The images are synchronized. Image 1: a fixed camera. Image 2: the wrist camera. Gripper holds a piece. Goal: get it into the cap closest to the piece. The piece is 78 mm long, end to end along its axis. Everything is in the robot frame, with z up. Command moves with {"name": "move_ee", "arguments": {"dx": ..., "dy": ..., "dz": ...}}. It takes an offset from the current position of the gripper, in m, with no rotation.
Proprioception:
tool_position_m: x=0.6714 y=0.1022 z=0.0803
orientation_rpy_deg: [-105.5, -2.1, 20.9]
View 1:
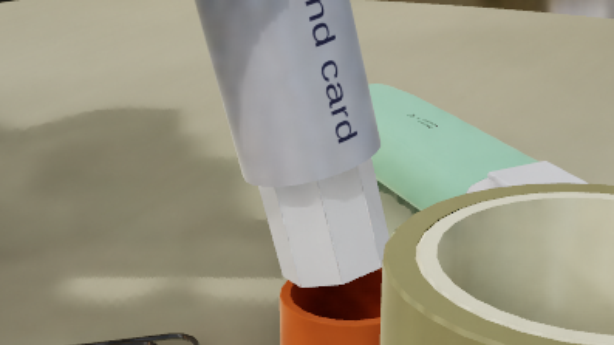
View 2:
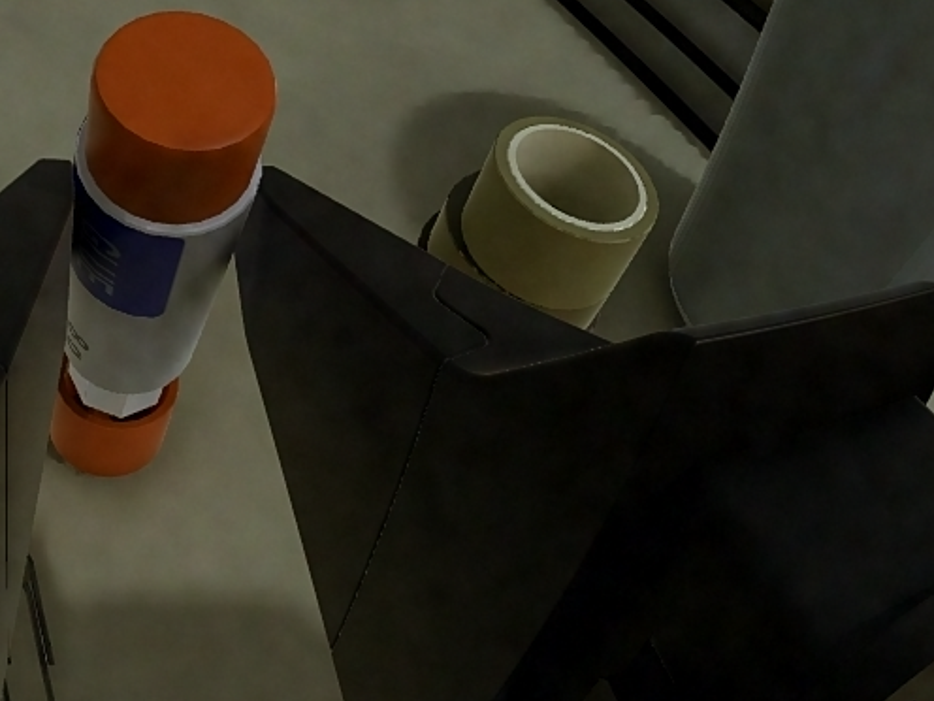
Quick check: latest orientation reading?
[-105.5, -2.1, 20.9]
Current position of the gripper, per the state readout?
x=0.6714 y=0.1022 z=0.0803
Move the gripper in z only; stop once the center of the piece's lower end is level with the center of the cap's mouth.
{"name": "move_ee", "arguments": {"dx": 0.0000, "dy": 0.0000, "dz": -0.0050}}
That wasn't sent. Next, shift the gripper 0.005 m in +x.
{"name": "move_ee", "arguments": {"dx": 0.0050, "dy": 0.0000, "dz": 0.0000}}
